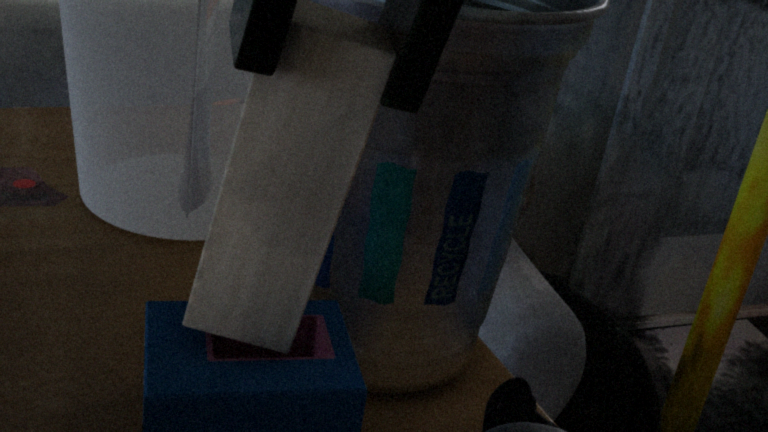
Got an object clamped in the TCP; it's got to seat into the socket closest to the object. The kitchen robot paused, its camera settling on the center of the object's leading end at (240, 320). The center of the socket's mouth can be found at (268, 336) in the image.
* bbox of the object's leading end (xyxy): [181, 287, 295, 355]
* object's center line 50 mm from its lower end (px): (300, 135)
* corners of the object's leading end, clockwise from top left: (194, 287), (295, 315), (288, 355), (181, 326)
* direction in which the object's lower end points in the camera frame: [-0.32, 0.81, 0.50]
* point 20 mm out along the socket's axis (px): (276, 262)
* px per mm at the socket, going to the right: 4.3
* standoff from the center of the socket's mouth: 0.40 cm
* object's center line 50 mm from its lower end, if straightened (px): (257, 116)
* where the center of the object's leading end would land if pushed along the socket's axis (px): (239, 335)
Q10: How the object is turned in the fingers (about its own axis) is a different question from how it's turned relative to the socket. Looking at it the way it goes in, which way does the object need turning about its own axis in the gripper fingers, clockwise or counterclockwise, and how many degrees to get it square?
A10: 12° counterclockwise
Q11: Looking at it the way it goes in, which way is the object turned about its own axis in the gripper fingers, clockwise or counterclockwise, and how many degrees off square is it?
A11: 12° clockwise
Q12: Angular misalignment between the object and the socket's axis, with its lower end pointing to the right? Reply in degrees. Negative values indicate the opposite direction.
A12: -10
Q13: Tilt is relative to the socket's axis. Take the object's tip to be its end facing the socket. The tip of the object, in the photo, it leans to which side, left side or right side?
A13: left
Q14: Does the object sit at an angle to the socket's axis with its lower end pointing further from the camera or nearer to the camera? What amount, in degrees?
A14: further, 6°
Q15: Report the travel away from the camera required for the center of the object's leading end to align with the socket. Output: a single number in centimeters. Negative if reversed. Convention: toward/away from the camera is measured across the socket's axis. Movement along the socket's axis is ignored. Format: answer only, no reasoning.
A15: 0.02
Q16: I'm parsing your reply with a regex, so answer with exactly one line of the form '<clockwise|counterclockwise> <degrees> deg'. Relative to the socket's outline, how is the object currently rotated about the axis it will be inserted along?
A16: clockwise 13 deg
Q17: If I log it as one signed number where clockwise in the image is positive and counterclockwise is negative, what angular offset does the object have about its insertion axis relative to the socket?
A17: 13°
